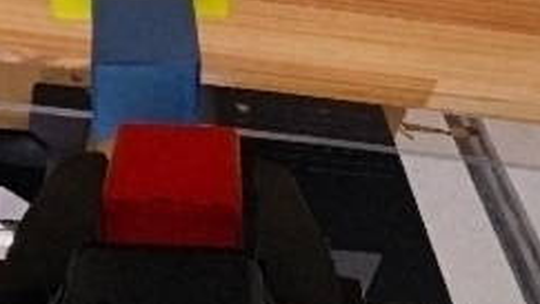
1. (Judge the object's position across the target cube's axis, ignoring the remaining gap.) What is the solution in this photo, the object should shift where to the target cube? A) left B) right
A
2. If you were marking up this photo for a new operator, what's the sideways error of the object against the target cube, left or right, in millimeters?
Right, 6.6 mm
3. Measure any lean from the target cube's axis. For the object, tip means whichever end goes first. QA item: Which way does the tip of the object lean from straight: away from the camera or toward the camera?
The tip leans 13° away from the camera.
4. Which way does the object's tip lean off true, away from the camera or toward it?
Away
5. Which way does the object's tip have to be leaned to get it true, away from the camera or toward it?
Toward
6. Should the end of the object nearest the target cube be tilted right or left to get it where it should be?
left
